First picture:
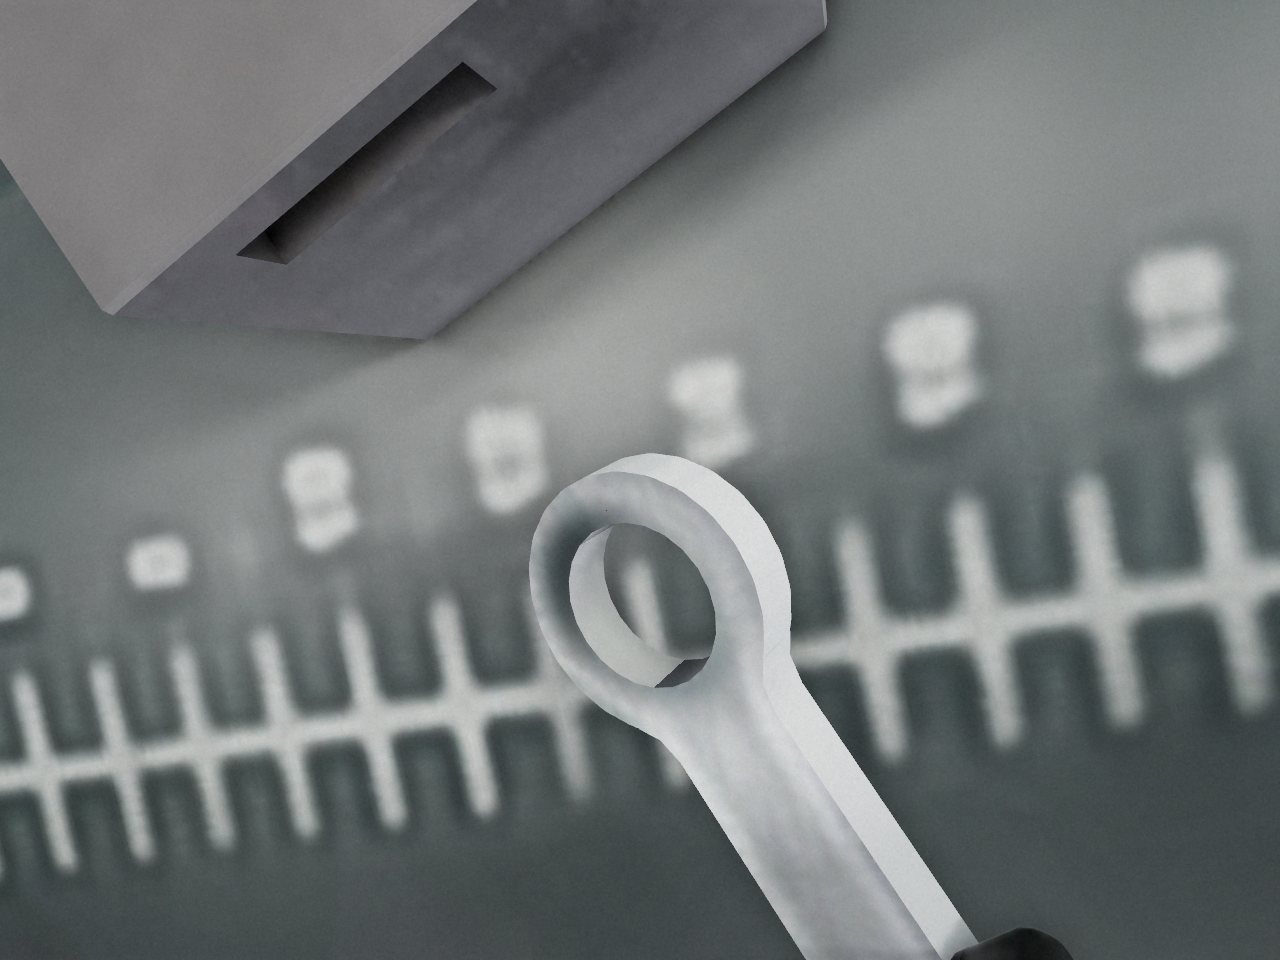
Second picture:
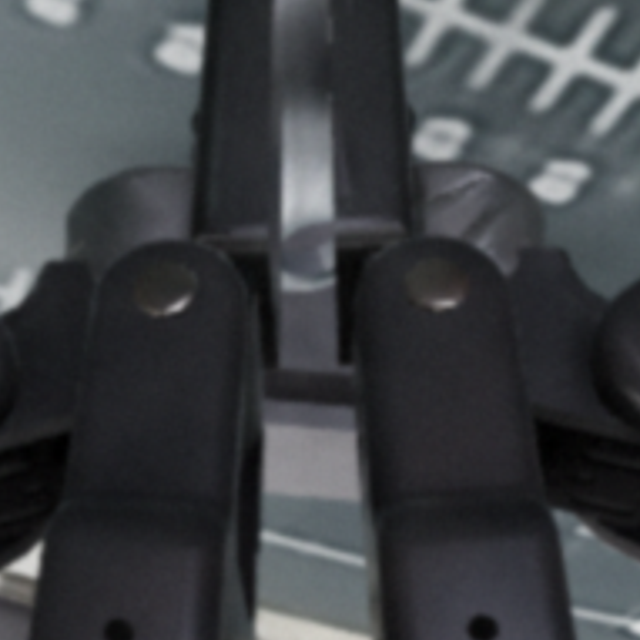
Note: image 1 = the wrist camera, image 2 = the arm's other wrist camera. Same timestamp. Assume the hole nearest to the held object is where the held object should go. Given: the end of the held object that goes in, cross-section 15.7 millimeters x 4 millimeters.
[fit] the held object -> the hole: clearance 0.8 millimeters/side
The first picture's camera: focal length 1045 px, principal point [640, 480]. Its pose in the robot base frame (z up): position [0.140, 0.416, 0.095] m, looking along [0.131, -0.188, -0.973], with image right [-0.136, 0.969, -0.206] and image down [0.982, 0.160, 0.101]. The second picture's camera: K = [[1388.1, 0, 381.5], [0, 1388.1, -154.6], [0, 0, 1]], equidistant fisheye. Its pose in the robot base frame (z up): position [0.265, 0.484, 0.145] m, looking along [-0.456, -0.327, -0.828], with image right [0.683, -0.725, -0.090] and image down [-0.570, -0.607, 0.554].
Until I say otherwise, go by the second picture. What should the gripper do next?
Twist the held object 21° clockwise, as seen from its rear end. Move the held object 0.0010 m to the left and 0.0026 m toward the viewer. Then push it straight in.

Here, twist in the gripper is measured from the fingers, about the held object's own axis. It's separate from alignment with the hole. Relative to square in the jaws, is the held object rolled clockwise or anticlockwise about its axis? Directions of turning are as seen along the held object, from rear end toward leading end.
anticlockwise
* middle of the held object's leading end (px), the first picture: [583, 478]
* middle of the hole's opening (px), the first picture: [367, 170]
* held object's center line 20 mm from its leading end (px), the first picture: [767, 759]
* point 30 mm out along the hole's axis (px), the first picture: [657, 595]
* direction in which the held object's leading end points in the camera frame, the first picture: [-0.55, -0.83, 0.05]
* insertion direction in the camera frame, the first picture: [-0.57, -0.82, 0.03]
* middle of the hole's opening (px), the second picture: [310, 387]
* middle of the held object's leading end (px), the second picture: [311, 277]
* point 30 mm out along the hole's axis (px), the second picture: [302, 253]
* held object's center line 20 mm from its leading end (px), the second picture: [307, 175]
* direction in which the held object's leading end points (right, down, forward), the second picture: [-0.01, 0.82, 0.57]
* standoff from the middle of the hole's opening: 0.0219 m
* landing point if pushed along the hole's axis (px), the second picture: [316, 372]
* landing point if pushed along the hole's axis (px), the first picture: [381, 184]

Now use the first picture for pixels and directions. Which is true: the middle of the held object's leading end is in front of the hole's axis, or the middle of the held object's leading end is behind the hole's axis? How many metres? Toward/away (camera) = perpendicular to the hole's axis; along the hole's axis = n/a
0.0027 m behind

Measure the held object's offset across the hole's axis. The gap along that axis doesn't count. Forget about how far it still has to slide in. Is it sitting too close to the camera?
No

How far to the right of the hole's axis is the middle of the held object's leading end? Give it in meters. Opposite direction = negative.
+0.0002
